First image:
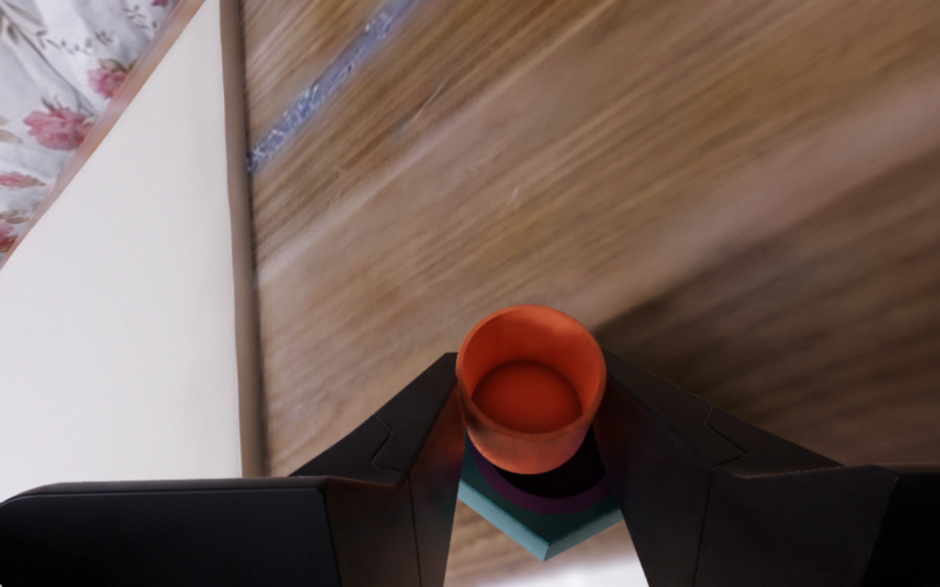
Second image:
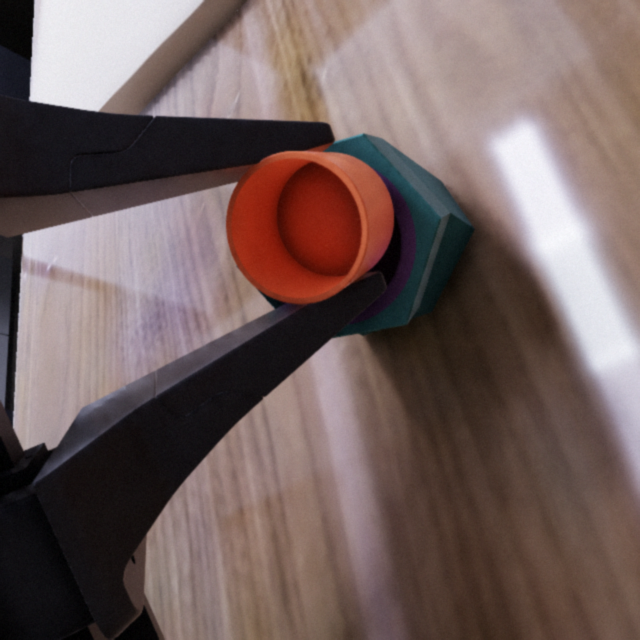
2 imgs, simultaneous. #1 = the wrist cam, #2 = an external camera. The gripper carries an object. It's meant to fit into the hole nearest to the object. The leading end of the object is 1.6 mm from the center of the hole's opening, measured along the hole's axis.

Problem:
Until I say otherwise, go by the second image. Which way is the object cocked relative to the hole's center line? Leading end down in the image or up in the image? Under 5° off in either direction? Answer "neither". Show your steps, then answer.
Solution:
Leading end at x=333, y=217
20 mm back along its center line: x=303, y=227
If it were straight, that would be at x=305, y=224
The difference has a component of 1.7 px down in the image
At about 5.17 px/mm, that's 1.7 / 5.17 = 0.3 mm
Its tail end leans asin(0.3 / 20) = 1° that way, so its leading end points up in the image
=> neither
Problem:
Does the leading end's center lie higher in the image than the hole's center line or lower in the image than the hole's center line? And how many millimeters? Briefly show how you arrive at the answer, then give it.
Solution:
Leading end at x=333, y=217, hole at x=332, y=243
Gap along the axis ≈ 1.6 mm
Pushed straight in, it lands at x=335, y=217
Its miss has a component of 24.3 px up in the image
Scale that way ≈ 4.41 px/mm
Offset = 24.3 / 4.41 = 5.5 mm
=> higher, 5.5 mm
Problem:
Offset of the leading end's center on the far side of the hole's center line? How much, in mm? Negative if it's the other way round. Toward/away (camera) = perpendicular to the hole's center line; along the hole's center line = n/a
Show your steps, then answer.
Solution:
The second image: leading end at x=333, y=217, hole at x=332, y=243
The first image: leading end at x=525, y=413, hole at x=549, y=426
Let g be the gap along the axis, d the offset away from the second image's camera, and s the offset downward in the second image
s ≈ -5.5 mm
In the second image it looks -2.3 mm out along the axis: 0.29 g + 0.96 d + 0.06 s = -2.3
In the first image it looks 1.7 mm out along the axis: 0.37 g - 0.91 d + 0.2 s = 1.7
Solving: g = 1.4 mm, d = -2.5 mm
=> -2.5
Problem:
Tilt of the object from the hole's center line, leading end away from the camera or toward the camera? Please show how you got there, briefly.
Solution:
Leading end at x=333, y=217
20 mm back along its center line: x=303, y=227
If it were straight, that would be at x=305, y=224
The difference has a component of 3.4 px away from the camera
At about 4.85 px/mm, that's 3.4 / 4.85 = 0.7 mm
Its tail end leans asin(0.7 / 20) = 2° that way, so its leading end points toward the camera
=> toward
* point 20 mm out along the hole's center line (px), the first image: x=555, y=388
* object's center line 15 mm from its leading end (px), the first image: x=527, y=387
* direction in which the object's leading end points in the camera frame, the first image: [0.05, 0.56, 0.82]
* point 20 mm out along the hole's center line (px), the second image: x=305, y=254
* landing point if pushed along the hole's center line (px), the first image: x=525, y=415
